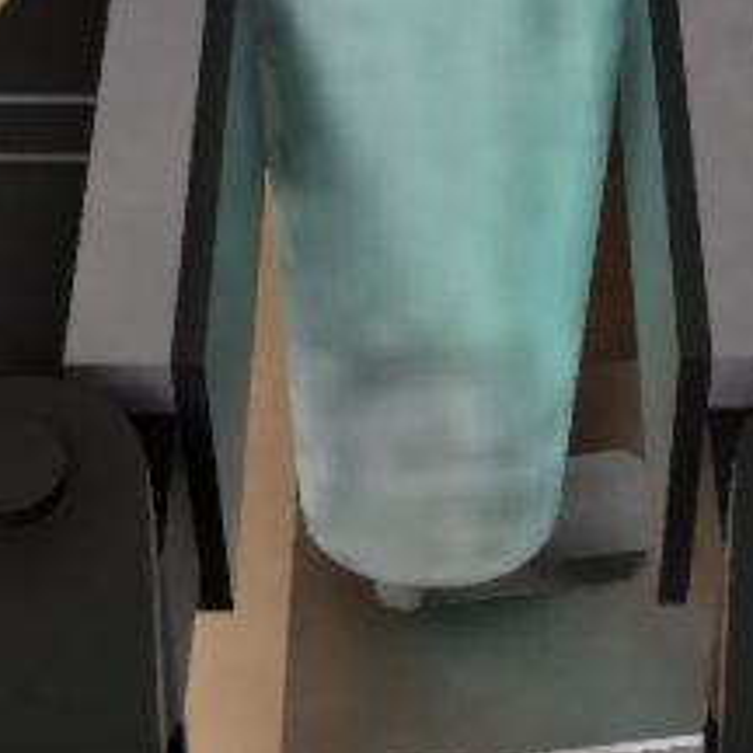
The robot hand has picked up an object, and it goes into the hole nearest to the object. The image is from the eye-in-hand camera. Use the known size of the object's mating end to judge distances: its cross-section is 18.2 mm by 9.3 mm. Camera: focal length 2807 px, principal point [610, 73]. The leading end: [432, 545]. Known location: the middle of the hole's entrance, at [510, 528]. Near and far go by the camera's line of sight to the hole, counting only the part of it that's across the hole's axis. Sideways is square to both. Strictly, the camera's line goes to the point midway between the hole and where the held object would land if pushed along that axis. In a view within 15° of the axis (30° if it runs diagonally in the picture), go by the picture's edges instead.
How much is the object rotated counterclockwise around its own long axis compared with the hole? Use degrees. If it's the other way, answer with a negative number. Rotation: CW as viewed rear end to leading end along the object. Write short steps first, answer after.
Across its leading end, its midline runs from [358, 545] to [505, 545]
Matched to the hole, that would run from [358, 544] to [505, 546]
So it's rolled about 1° counterclockwise
=> 1

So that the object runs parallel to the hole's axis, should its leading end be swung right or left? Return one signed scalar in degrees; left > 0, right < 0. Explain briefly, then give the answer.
Leading end at [432, 545]
30 mm back along its center line: [437, 260]
If it were straight, that would be at [322, 291]
The difference has a component of 118.6 px right
At about 15.74 px/mm, that's 118.6 / 15.74 = 7.5 mm
Its rear end leans asin(7.5 / 30) = 14° that way, so its leading end points left
=> -14

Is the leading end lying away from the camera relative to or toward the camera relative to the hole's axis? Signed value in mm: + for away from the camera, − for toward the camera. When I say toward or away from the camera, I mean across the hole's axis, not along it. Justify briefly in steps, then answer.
Leading end at [432, 545], hole at [510, 528]
Gap along the axis ≈ 3.4 mm
Pushed straight in, it lands at [443, 570]
Its miss has a component of 11.3 px toward the camera
Scale that way ≈ 11.38 px/mm
Offset = 11.3 / 11.38 = 1.0 mm
=> -1.0

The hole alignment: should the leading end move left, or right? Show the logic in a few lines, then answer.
Leading end at [432, 545], hole at [510, 528]
Gap along the axis ≈ 3.4 mm
Pushed straight in, it lands at [443, 570]
Its miss has a component of 78.4 px left
Scale that way ≈ 13.87 px/mm
Offset = 78.4 / 13.87 = 5.7 mm
=> Right

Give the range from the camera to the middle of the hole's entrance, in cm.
20.7 cm

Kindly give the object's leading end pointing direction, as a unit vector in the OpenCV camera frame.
[-0.05, 0.72, 0.69]

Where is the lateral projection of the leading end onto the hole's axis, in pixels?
[500, 503]
